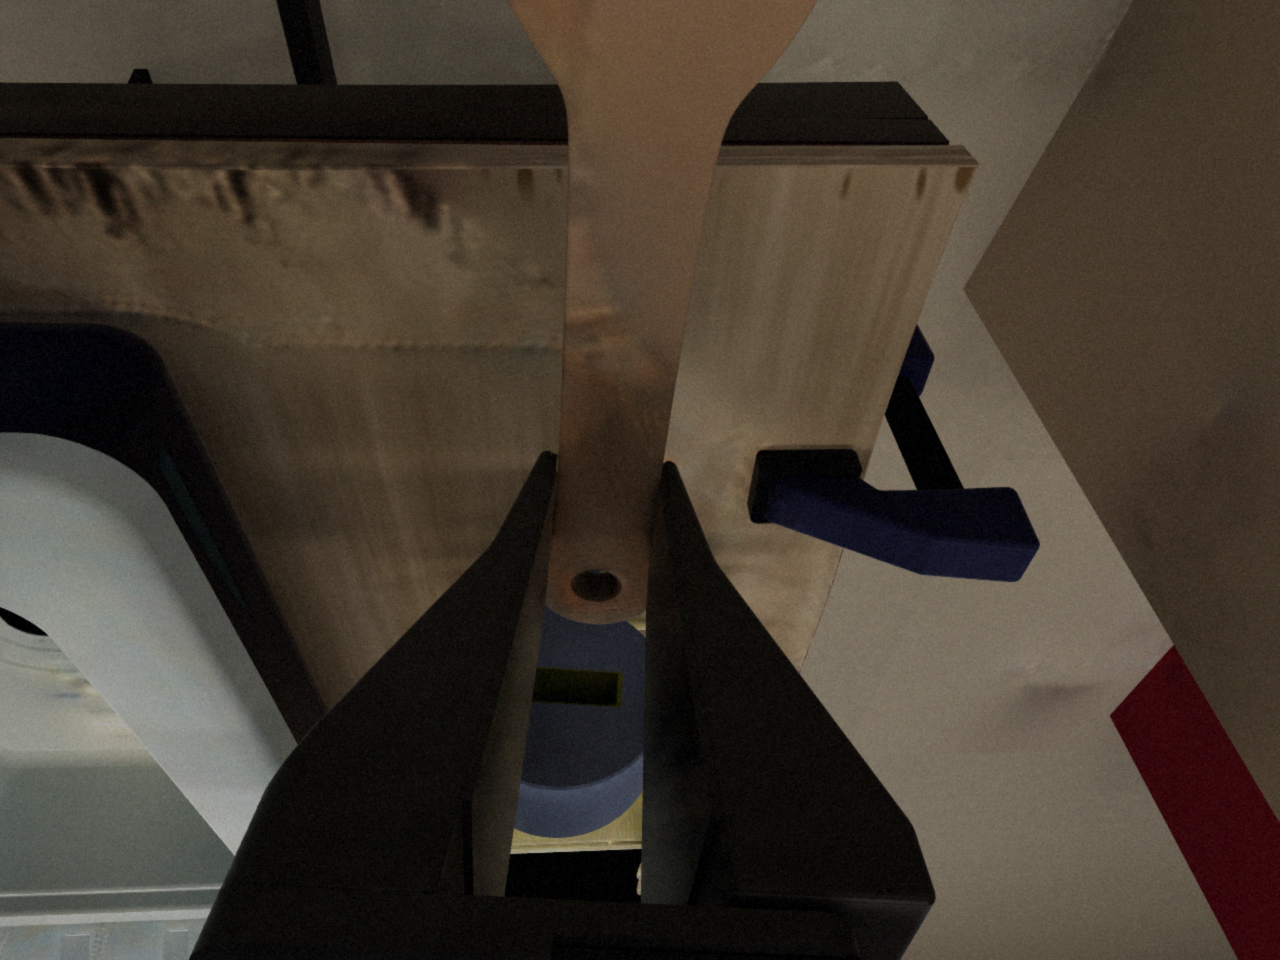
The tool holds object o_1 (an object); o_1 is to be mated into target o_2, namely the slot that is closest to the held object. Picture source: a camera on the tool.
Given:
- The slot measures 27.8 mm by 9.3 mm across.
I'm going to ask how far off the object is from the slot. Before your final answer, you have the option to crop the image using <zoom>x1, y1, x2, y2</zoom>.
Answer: <zoom>220, 320, 810, 910</zoom>
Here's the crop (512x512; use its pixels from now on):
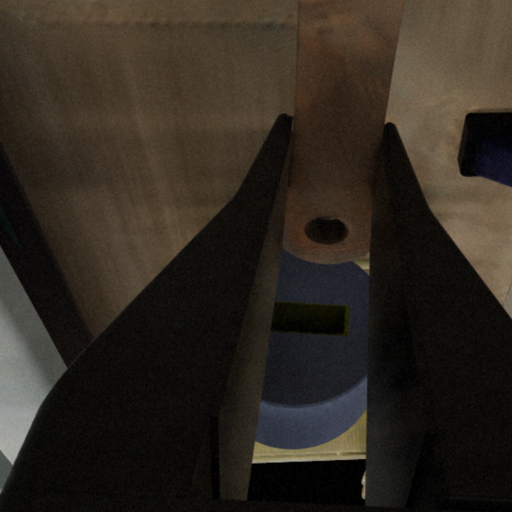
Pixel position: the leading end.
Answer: (324, 252)
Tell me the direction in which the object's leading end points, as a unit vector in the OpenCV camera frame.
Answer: [-0.11, 0.72, 0.69]
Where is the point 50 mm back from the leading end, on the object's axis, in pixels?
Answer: (341, 96)
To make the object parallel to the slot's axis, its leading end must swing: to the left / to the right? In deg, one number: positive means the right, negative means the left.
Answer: 1
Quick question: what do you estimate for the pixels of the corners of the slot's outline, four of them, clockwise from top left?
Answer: (252, 300), (345, 306), (344, 334), (248, 328)
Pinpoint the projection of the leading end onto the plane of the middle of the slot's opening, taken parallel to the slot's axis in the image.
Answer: (316, 338)
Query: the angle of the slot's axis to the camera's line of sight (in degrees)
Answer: 31°
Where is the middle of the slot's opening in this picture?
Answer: (297, 317)
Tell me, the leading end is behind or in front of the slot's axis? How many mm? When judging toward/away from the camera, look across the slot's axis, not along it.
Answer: in front, 6.5 mm
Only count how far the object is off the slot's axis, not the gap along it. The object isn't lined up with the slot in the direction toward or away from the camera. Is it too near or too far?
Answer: Too near
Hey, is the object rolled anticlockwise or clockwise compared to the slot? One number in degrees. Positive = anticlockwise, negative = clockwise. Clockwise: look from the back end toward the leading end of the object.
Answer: 0
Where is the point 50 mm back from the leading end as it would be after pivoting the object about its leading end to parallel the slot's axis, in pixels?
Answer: (337, 98)
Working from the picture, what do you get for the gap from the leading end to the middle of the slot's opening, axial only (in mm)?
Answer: 41.7 mm
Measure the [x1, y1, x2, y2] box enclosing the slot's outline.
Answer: [248, 300, 345, 334]
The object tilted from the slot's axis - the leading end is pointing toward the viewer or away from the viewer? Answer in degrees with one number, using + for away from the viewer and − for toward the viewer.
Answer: -1
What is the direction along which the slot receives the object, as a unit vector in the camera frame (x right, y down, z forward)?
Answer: [-0.09, 0.71, 0.70]
